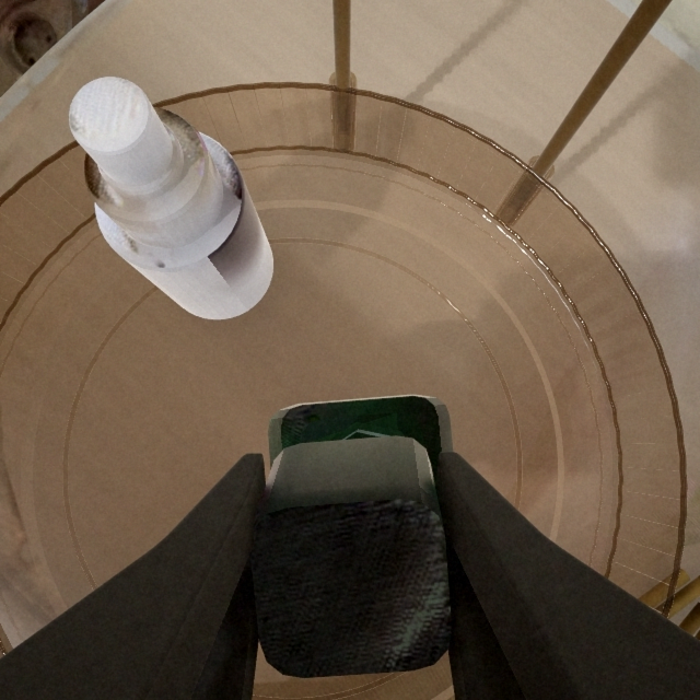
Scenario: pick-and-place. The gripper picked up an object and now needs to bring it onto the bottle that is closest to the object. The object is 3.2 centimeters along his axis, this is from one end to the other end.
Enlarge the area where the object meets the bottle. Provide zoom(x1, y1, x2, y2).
zoom(250, 370, 520, 640)
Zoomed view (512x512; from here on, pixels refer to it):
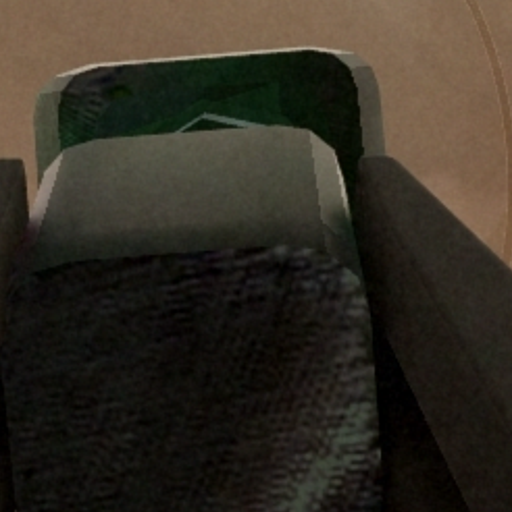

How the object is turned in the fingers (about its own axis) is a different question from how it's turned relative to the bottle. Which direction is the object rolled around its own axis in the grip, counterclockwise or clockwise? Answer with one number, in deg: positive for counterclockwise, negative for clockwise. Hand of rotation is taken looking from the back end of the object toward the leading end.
5

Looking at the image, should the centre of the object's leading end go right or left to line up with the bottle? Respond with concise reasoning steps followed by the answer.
Leading end at (198, 272), bottle at (223, 211)
Gap along the axis ≈ 6.5 mm
Pushed straight on, it lands at (197, 266)
Its miss has a component of 25.9 px left
Scale that way ≈ 9.52 px/mm
Offset = 25.9 / 9.52 = 2.7 mm
So: right

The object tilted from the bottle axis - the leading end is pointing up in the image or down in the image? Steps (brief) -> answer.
Leading end at (198, 272)
30 mm back along its center line: (192, 405)
If it were straight, that would be at (201, 309)
The difference has a component of 97.8 px down in the image
At about 13.27 px/mm, that's 97.8 / 13.27 = 7.4 mm
Its back end leans asin(7.4 / 30) = 14° that way, so its leading end points up in the image
So: up

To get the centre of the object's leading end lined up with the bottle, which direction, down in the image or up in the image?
up

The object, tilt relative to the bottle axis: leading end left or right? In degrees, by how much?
right, 1°
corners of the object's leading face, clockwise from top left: (34, 144), (338, 120), (359, 398), (62, 419)
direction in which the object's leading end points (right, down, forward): [0.02, -0.11, 0.99]
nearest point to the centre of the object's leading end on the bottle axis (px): (225, 214)
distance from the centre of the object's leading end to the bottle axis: 6.3 mm
